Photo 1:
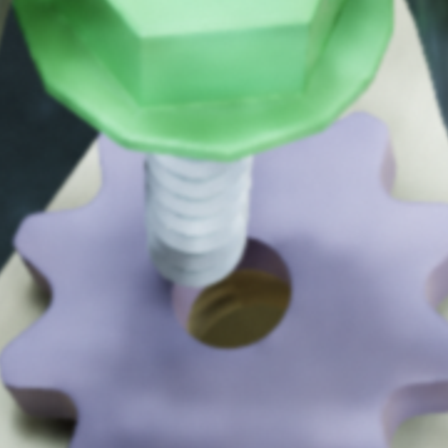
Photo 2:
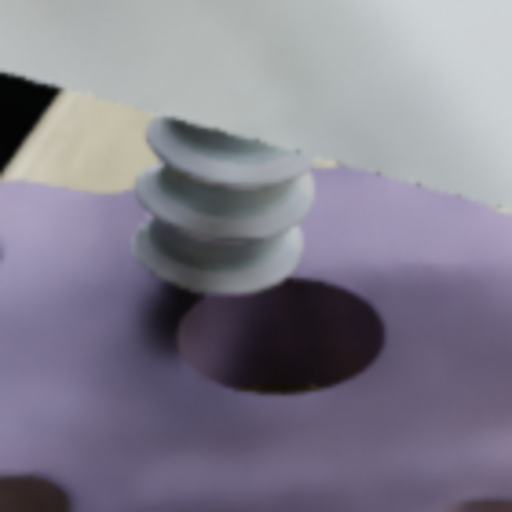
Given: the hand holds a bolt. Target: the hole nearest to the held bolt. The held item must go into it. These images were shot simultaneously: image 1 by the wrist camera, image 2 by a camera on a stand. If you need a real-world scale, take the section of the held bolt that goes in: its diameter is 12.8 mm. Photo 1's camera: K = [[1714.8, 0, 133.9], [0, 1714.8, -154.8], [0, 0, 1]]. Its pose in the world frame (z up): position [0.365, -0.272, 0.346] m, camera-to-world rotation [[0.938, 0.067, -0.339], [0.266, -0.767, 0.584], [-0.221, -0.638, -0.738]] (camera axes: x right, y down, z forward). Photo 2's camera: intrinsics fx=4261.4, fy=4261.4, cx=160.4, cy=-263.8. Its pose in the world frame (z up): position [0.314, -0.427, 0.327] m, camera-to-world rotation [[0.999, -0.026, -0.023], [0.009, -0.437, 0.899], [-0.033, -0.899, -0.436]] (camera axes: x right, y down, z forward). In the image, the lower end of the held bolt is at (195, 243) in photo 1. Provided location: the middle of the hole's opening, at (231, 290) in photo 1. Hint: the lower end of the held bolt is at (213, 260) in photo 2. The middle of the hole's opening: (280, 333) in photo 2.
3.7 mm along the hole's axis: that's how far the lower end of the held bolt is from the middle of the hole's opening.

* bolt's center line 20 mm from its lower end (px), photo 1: (198, 153)
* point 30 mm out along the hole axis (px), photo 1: (176, 153)
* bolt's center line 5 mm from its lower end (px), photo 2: (227, 193)
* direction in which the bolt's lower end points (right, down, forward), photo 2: [-0.17, 0.90, 0.40]
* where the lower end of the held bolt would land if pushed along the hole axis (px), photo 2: (215, 308)
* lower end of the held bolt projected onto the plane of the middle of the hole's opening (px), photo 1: (201, 259)

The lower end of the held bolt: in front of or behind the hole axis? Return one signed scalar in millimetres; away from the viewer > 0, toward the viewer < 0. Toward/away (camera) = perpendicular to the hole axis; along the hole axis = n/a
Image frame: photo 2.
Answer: 3

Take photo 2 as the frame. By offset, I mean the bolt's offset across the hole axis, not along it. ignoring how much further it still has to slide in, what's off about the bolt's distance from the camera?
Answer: it's too far

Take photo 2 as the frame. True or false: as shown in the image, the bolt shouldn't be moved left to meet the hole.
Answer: True

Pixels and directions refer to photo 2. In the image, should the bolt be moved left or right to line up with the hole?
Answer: Right

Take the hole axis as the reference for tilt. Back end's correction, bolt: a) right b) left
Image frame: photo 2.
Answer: b

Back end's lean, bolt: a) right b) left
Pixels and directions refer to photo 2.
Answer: a

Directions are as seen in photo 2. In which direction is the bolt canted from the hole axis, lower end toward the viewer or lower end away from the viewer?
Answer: toward

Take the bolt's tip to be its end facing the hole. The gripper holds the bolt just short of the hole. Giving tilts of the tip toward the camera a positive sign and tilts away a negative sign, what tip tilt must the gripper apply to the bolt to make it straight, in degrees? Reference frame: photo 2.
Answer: -2°

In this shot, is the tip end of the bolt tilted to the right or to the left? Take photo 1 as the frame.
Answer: It's tilted to the left.

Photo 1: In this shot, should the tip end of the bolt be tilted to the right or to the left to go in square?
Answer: It should be tilted to the right.
